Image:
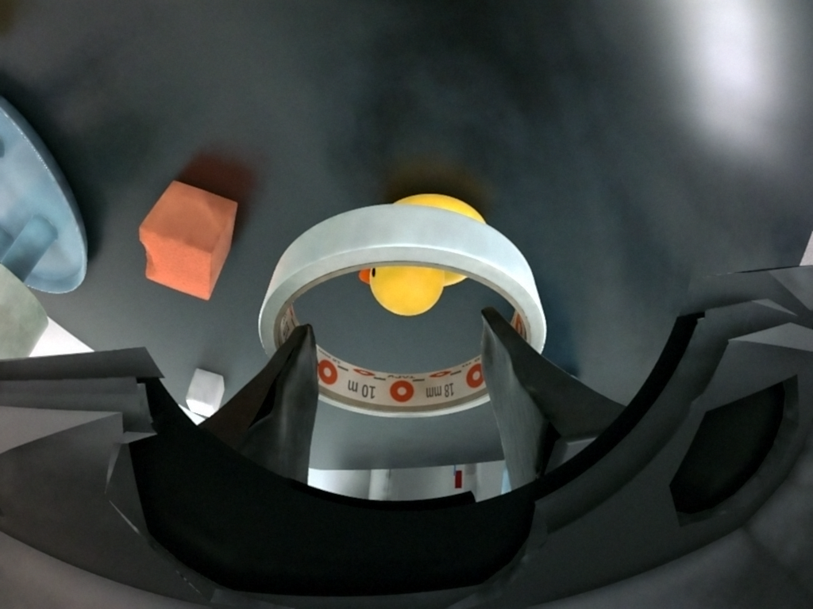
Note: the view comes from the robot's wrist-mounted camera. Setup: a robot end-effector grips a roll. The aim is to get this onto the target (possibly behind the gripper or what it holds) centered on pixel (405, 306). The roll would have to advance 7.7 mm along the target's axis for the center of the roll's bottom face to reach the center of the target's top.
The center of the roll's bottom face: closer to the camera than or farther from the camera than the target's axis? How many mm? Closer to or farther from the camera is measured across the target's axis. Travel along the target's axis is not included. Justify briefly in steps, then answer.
Leading end at (403, 313), target at (405, 306)
Gap along the axis ≈ 7.7 mm
Pushed straight on, it lands at (404, 295)
Its miss has a component of 10.7 px closer to the camera
Scale that way ≈ 1.72 px/mm
Offset = 10.7 / 1.72 = 6.2 mm
Answer: 6.2 mm closer
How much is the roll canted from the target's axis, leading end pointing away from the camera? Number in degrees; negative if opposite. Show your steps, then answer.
If it were straight, the roll would be seen about 54° from end-on
It's seen about 49° from end-on
Its tail end leans 54 - 49 = 5° closer to the camera, so its leading end points farther from the camera
Answer: 5
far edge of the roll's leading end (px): (397, 381)
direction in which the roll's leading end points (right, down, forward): [0.02, -0.74, 0.67]
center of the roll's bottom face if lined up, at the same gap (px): (403, 324)
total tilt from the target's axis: 5°
